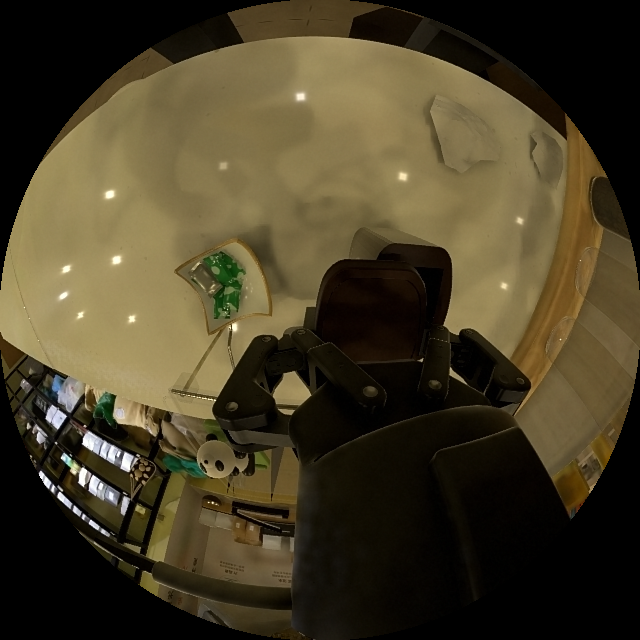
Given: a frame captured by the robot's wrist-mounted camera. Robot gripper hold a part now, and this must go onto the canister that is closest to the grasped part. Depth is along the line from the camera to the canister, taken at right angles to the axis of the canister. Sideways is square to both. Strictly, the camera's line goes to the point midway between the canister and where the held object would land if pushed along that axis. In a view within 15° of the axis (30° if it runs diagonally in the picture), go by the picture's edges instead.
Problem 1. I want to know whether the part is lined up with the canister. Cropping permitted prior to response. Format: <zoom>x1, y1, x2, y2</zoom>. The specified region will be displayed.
<zoom>220, 140, 530, 450</zoom>
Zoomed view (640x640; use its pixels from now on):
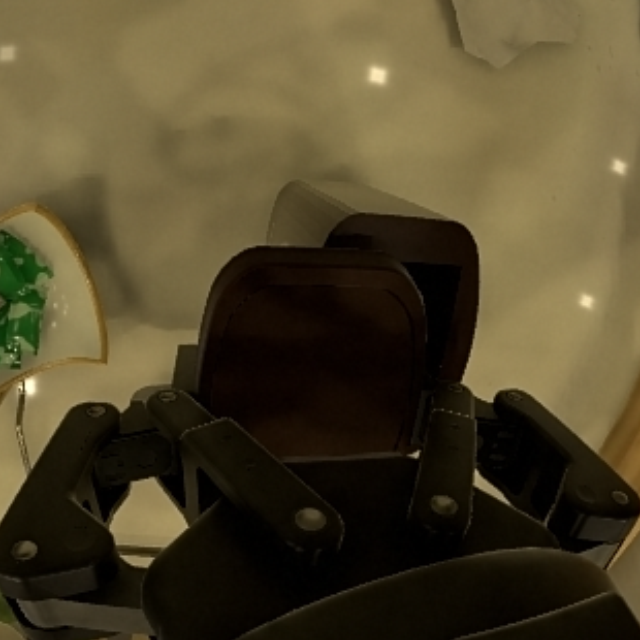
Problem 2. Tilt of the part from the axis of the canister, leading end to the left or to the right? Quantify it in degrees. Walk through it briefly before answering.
Leading end at (305, 398)
10 mm back along its center line: (311, 416)
If it were straight, that would be at (311, 416)
The difference has a component of 0.3 px to the left
At about 3.3 px/mm, that's 0.3 / 3.3 = 0.1 mm
Its rear end leans asin(0.1 / 10) = 1° that way, so its leading end points to the right
Final answer: 1° right
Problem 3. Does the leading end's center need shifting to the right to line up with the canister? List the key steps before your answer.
Leading end at (305, 398), canister at (390, 352)
Gap along the axis ≈ 8.9 mm
Pushed straight on, it lands at (300, 384)
Its miss has a component of 94.8 px to the left
Scale that way ≈ 2.96 px/mm
Offset = 94.8 / 2.96 = 32.0 mm
Final answer: yes
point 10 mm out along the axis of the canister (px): (401, 367)
